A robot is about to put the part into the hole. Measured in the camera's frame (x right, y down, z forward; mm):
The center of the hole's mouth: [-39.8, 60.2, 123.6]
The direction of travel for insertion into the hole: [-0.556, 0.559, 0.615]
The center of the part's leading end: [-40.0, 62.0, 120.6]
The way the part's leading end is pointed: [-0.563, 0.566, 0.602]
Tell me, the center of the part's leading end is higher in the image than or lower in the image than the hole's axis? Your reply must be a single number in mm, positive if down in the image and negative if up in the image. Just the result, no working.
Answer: 3.3
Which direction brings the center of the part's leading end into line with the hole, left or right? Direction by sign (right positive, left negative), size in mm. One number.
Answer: 0.7
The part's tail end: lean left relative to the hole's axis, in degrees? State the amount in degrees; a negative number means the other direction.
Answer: 0
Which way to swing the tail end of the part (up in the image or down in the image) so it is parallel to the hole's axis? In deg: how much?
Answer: 1° down
